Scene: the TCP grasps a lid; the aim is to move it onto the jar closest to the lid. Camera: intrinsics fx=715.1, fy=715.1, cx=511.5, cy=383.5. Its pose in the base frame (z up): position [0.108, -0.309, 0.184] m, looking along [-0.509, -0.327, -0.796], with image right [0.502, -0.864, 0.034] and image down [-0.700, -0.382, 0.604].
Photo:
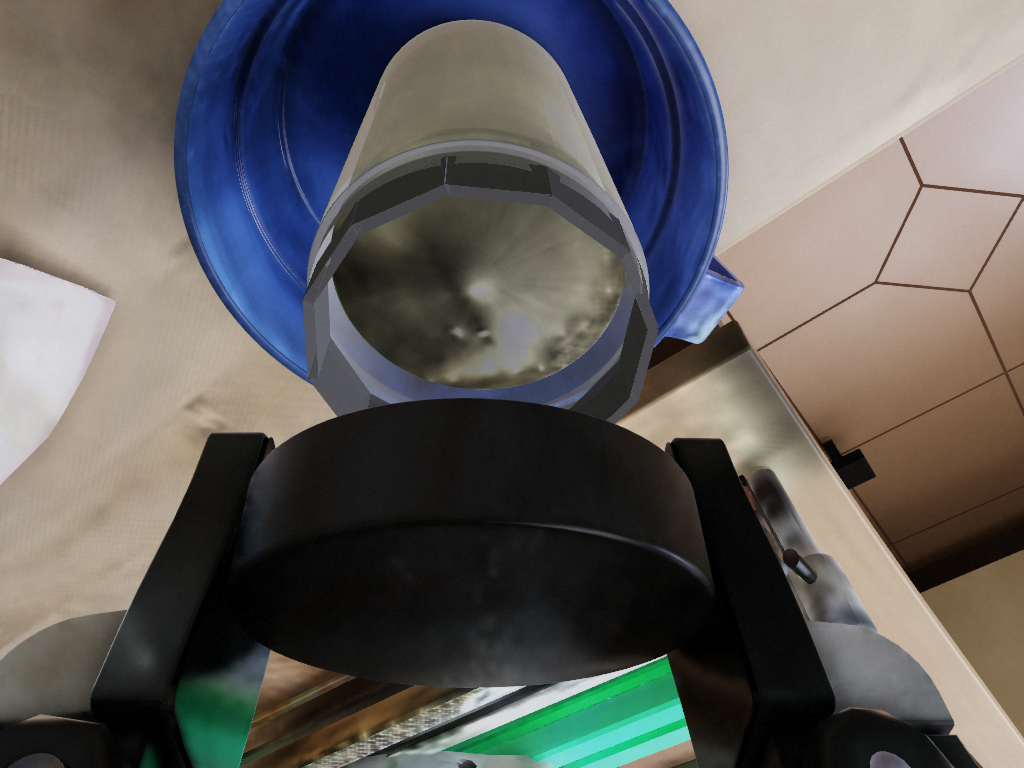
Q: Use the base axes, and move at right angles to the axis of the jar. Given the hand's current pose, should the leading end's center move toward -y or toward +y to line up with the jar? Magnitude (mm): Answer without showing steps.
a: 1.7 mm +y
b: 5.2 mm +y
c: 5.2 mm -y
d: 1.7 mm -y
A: b
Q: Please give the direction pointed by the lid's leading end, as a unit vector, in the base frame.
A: [0.22, 0.12, -0.97]
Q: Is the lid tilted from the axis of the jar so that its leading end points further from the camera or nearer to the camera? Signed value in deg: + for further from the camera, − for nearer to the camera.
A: -15
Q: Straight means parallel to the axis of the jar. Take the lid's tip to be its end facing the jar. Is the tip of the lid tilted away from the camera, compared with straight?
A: No
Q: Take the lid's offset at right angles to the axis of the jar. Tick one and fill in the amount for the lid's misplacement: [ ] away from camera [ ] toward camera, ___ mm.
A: Away from camera, 11.9 mm
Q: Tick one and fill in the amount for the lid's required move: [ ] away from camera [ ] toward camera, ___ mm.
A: Toward camera, 11.9 mm
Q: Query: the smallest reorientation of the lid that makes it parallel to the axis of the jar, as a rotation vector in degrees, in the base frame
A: [-7, 13, 0]
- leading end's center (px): [475, 519]
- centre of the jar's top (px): [480, 353]
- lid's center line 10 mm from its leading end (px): [475, 600]
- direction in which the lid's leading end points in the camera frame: [-0.03, -0.79, 0.61]
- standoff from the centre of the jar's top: 17.9 mm
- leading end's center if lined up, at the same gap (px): [480, 446]
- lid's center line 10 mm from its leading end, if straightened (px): [474, 588]
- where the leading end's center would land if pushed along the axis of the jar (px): [476, 423]
